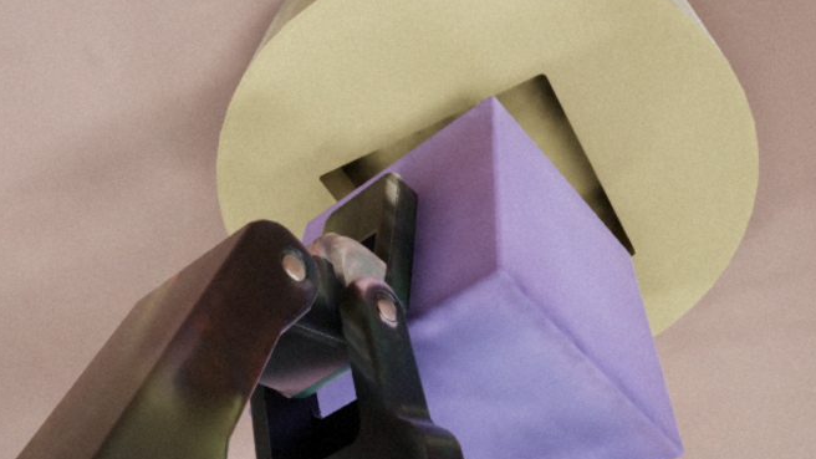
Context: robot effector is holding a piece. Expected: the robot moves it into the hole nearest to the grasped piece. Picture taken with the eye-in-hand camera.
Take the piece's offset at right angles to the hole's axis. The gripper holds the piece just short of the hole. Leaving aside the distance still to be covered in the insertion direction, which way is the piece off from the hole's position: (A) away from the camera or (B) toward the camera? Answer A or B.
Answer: B
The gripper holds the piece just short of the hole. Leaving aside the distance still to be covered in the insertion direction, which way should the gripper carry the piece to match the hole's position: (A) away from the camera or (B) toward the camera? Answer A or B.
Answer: A
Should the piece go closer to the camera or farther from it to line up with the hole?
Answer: Farther
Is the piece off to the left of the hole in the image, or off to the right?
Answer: It's off to the left.
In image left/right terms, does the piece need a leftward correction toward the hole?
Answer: No
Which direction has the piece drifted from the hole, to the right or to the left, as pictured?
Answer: It has drifted to the left.
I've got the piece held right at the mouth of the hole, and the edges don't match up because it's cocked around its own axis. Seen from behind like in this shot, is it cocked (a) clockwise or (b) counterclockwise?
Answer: b
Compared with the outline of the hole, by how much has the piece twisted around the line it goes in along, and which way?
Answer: Anticlockwise, 11°.
